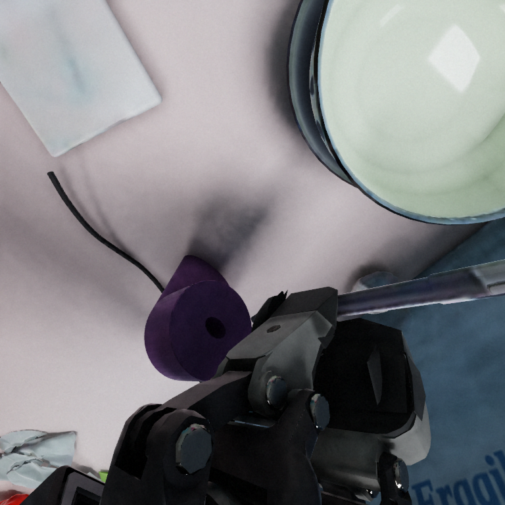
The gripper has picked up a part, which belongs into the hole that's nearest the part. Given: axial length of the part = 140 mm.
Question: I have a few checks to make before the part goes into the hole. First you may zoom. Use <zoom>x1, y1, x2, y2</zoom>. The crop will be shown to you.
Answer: <zoom>180, 260, 280, 360</zoom>
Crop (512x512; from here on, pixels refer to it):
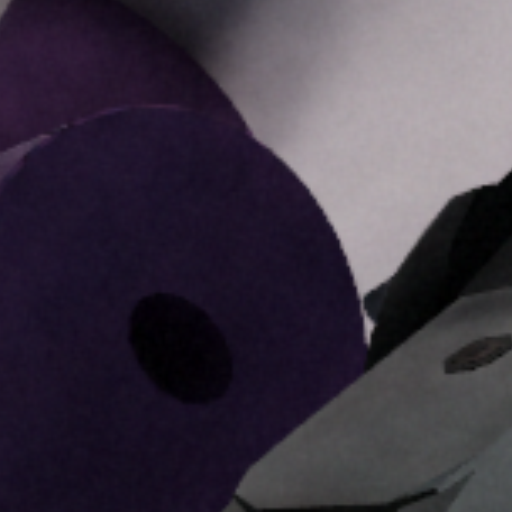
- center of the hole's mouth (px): (182, 348)
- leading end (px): (377, 311)
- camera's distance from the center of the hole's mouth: 16.3 cm
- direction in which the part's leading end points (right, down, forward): [-0.70, 0.28, 0.66]
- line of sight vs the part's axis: 45.1 deg
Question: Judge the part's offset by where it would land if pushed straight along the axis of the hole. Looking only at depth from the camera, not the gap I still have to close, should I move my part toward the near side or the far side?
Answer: Toward the near side.
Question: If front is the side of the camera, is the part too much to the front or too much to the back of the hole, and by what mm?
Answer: Too much to the back, 9.2 mm.
